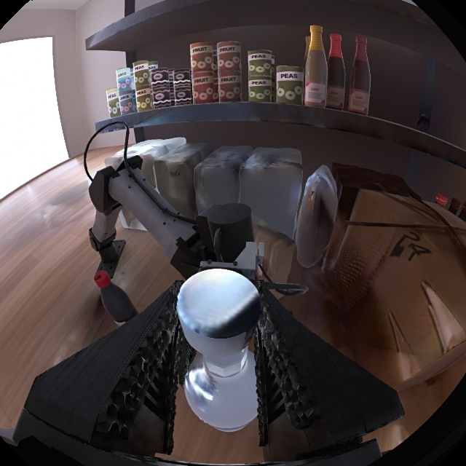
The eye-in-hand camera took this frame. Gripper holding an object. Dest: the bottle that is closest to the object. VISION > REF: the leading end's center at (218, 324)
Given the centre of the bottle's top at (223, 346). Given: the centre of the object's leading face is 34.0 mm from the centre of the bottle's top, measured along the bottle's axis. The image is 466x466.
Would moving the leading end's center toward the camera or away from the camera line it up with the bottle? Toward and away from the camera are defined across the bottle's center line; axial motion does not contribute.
Away
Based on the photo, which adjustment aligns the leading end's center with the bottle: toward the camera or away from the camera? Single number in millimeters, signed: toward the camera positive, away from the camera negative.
-3.2
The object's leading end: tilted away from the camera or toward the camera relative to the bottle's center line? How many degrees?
Away, 2°
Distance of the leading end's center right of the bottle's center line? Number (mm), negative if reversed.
-0.5
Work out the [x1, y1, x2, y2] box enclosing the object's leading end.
[183, 296, 254, 358]
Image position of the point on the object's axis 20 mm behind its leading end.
(218, 302)
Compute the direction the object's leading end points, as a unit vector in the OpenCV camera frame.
[-0.05, 0.79, 0.61]
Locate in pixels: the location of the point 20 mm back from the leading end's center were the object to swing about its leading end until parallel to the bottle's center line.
(214, 301)
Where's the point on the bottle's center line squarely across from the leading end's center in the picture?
(218, 319)
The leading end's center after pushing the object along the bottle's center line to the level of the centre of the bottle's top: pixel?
(222, 350)
